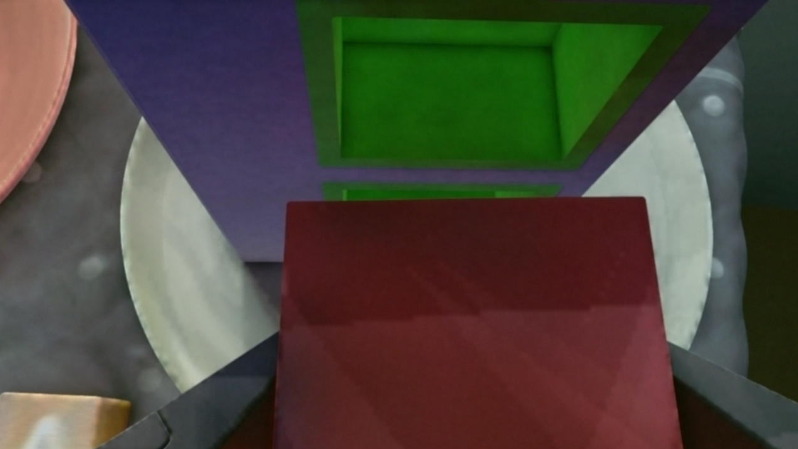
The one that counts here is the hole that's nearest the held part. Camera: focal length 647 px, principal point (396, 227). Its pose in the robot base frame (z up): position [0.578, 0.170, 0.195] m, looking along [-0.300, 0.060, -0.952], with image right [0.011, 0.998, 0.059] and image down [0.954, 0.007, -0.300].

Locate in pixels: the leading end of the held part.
(454, 251)

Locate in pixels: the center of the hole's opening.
(471, 104)

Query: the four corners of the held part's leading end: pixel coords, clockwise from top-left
(285, 198), (647, 194), (565, 286), (330, 288)

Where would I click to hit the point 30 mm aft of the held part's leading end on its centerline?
(460, 432)

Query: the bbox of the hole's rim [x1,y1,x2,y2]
[331, 16, 664, 161]

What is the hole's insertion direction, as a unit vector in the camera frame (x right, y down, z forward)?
[-0.01, -0.95, 0.30]

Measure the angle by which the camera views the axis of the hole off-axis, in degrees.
62.0 degrees

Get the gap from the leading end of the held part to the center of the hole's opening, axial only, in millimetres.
28.6 mm

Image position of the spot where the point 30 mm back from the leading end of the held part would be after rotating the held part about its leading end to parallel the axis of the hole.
(461, 432)

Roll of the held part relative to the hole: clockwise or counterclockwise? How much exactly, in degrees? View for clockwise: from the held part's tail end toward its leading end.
counterclockwise, 4.7 degrees

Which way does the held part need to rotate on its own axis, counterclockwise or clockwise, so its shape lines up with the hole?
clockwise

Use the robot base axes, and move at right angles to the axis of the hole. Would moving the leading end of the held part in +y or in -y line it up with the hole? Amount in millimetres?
+y, 4.4 mm

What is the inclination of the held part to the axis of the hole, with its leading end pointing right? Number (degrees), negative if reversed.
0.1

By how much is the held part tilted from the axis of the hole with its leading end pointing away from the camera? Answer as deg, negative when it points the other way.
2.0

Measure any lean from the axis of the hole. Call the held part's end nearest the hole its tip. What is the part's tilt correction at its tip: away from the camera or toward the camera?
The tip needs 2.0° toward the camera.

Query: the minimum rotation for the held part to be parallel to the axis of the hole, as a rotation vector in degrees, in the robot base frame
[0, 2, 0]

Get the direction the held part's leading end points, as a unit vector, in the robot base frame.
[-1.00, 0.01, -0.03]

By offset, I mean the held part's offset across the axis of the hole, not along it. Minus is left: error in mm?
-4.3 mm

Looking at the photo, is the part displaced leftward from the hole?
Yes

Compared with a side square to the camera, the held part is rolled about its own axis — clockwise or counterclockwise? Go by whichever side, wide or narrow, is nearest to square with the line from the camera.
clockwise

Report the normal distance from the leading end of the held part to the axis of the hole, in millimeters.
4.4 mm
